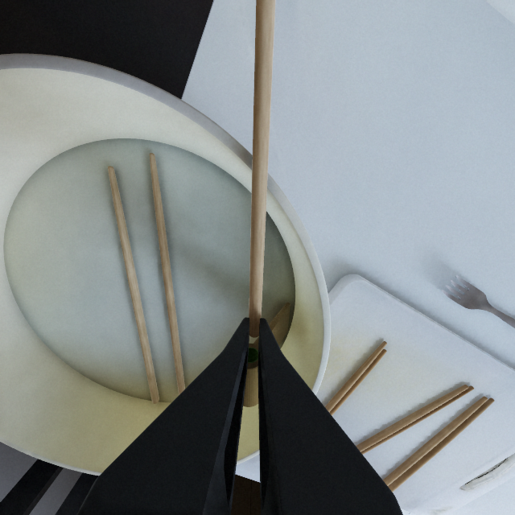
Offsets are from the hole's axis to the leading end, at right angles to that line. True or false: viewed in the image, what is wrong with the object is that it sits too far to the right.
True
